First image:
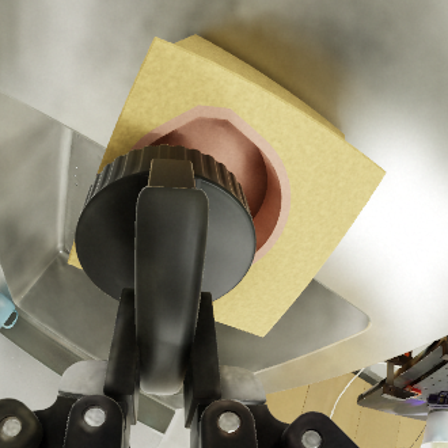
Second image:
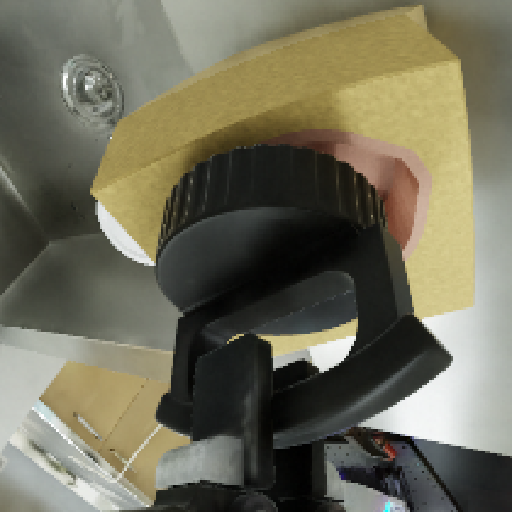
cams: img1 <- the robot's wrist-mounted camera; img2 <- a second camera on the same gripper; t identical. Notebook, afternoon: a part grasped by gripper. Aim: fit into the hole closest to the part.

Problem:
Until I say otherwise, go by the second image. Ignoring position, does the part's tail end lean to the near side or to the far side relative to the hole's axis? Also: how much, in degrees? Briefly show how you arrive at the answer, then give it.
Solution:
If it were straight, the part would be seen about 42° from end-on
It's seen about 50° from end-on
Its tail end leans 50 - 42 = 8° to the far side, so its leading end points to the near side
=> 8° to the far side
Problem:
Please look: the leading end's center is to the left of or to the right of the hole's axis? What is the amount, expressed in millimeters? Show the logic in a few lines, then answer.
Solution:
Leading end at (274, 228), hole at (314, 231)
Gap along the axis ≈ 6.9 mm
Pushed straight in, it lands at (273, 214)
Its miss has a component of 38.2 px left
Scale that way ≈ 3.04 px/mm
Offset = 38.2 / 3.04 = 12.6 mm
=> 12.6 mm left
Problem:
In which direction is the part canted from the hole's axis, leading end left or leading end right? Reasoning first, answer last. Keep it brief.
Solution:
Leading end at (274, 228)
50 mm back along its center line: (272, 379)
If it were straight, that would be at (289, 366)
The difference has a component of 20.4 px left
At about 3.98 px/mm, that's 20.4 / 3.98 = 5.1 mm
Its tail end leans asin(5.1 / 50) = 6° that way, so its leading end points right
=> Right
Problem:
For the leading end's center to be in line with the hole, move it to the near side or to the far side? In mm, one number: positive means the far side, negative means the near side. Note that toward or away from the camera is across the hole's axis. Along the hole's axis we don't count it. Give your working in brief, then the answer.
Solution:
The second image: leading end at (274, 228), hole at (314, 231)
The first image: leading end at (166, 220), hole at (203, 206)
Let g be the gap along the axis, d the offset away from the second image's camera, and s the offset to the right in the second image
s ≈ -12.5 mm
In the second image it looks -3.3 mm out along the axis: 0.68 g + 0.73 d + 0.05 s = -3.3
In the first image it looks -16.0 mm across the axis (right is positive): 0.72 d + 0.7 s = -16.0
Solving: g = 6.9 mm, d = -10.1 mm
=> 10.1
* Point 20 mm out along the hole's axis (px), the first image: (205, 227)
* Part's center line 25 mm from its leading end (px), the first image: (164, 261)
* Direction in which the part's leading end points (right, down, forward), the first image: [-0.01, -0.63, 0.77]
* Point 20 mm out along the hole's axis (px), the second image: (323, 274)
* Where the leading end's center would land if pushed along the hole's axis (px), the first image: (167, 214)
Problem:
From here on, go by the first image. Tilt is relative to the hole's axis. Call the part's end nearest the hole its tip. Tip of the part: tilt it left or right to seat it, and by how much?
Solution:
Right by 3°
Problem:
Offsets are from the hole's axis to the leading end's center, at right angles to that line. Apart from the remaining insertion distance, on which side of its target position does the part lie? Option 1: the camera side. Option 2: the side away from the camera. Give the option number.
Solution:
2
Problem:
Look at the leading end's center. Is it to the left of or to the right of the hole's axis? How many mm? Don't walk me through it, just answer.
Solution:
15.6 mm left
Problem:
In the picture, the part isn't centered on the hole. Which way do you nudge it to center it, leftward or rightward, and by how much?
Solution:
Rightward, 15.6 mm
